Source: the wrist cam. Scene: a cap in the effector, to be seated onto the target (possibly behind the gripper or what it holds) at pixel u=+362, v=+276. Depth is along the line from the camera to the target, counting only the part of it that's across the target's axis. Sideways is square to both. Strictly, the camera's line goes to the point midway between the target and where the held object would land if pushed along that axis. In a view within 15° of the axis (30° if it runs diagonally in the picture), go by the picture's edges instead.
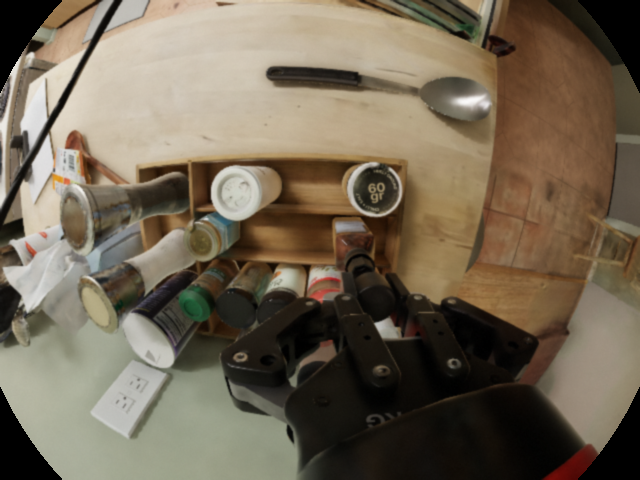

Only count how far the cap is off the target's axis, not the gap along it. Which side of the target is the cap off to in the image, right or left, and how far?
Right, 2 mm
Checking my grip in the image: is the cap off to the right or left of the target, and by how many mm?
Right, 2 mm
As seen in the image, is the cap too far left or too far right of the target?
Too far right
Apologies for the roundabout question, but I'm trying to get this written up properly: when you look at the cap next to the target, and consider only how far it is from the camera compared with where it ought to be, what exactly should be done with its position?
Move it farther from the camera
